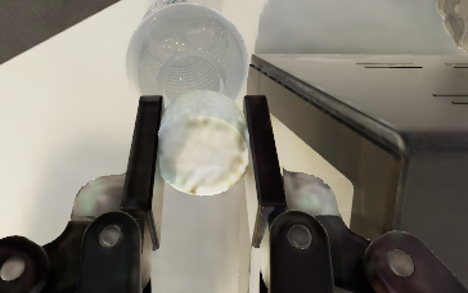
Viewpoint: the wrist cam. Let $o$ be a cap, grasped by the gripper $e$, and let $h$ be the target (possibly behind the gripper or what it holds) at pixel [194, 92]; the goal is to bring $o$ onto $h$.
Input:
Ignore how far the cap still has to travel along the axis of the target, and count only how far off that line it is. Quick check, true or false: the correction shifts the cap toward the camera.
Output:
True

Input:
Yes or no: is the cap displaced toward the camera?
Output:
No

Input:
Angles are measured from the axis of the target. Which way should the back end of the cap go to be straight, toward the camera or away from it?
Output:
Toward the camera, by 5°.

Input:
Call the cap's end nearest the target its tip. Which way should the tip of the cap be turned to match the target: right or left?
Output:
Left
